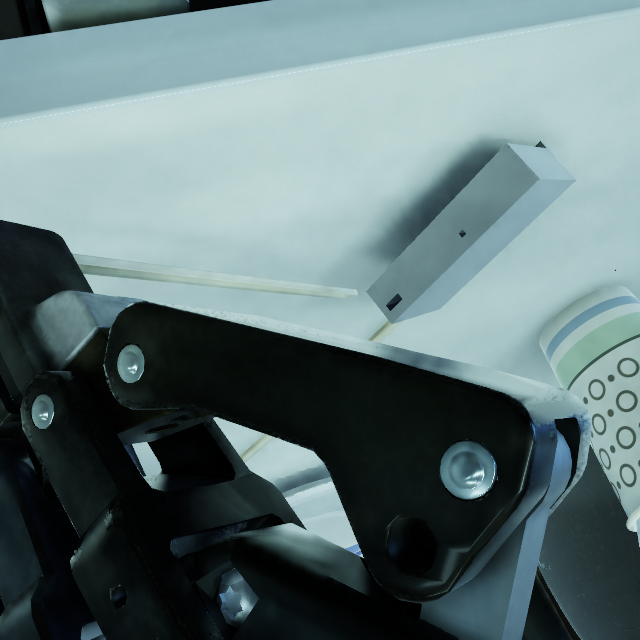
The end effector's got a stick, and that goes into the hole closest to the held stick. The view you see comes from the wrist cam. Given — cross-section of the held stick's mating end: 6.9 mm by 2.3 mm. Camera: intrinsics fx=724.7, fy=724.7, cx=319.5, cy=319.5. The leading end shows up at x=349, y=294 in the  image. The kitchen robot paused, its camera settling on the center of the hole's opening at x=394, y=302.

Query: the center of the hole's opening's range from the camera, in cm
29.3 cm
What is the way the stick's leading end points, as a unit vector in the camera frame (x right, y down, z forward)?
[0.50, 0.02, 0.87]
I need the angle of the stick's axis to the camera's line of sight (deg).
28
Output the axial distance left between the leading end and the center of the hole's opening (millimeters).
33.3
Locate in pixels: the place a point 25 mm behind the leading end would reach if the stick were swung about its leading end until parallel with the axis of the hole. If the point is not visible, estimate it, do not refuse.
x=309, y=303
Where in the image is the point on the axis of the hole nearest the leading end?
x=349, y=314
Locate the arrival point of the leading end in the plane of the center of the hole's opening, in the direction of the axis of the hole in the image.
x=394, y=284
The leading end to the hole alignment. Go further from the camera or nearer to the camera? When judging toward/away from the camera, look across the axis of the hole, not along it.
further
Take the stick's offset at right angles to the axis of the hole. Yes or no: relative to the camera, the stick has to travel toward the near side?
No
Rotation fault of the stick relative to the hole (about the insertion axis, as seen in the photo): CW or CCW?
CW
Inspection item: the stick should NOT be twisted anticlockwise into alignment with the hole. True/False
False
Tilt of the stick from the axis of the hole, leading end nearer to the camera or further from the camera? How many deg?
7 degrees further
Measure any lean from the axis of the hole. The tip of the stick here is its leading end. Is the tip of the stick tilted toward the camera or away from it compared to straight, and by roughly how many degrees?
Away from the camera, 7°
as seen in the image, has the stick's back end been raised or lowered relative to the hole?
it's been raised.
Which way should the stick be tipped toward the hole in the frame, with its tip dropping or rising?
rising
